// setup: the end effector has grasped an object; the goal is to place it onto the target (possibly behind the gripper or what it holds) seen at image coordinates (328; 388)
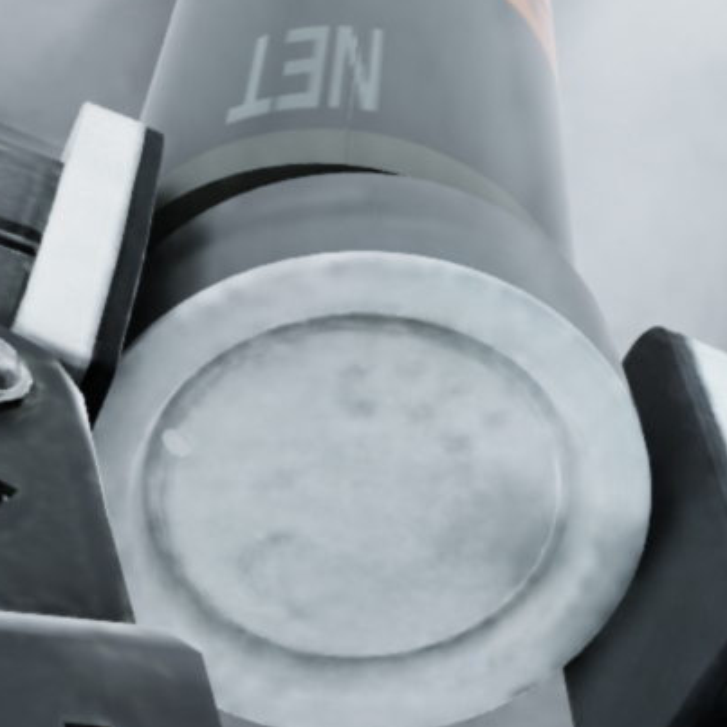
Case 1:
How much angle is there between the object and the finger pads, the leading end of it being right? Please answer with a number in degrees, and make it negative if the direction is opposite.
0
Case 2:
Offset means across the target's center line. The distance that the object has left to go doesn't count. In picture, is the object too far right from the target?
Yes
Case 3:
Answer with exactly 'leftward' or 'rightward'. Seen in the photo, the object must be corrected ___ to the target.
leftward
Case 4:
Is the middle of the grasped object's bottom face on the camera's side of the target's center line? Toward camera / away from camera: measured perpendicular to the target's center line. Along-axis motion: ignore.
Yes
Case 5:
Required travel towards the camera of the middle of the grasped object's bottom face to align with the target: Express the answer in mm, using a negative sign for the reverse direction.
-2
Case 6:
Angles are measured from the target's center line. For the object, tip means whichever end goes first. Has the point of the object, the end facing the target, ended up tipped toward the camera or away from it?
Away from it
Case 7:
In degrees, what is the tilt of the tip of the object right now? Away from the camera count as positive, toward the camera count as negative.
+5°
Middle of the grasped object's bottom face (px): (353, 416)
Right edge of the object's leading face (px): (619, 434)
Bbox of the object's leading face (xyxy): [83, 172, 620, 628]
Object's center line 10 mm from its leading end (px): (356, 493)
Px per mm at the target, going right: 12.7
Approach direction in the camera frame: [0.07, -0.54, 0.84]
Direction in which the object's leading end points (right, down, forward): [-0.01, -0.48, 0.88]
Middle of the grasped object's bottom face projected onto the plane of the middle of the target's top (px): (357, 371)
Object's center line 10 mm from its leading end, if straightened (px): (344, 502)
